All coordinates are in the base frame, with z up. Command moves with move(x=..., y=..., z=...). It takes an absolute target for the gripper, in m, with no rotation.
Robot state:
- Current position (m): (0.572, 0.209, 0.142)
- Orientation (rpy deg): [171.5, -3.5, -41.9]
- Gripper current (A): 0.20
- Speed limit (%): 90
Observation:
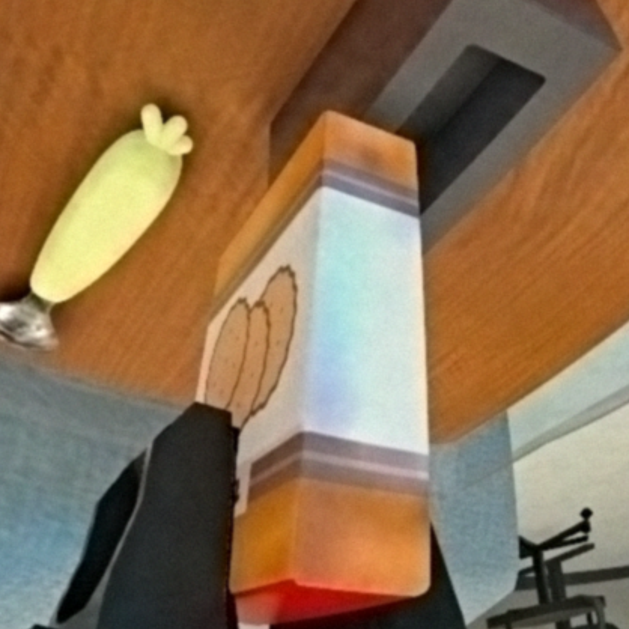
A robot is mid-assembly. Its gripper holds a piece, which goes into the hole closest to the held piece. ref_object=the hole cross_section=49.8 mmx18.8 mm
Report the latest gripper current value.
0.20 A
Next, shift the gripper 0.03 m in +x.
move(x=0.602, y=0.209, z=0.142)
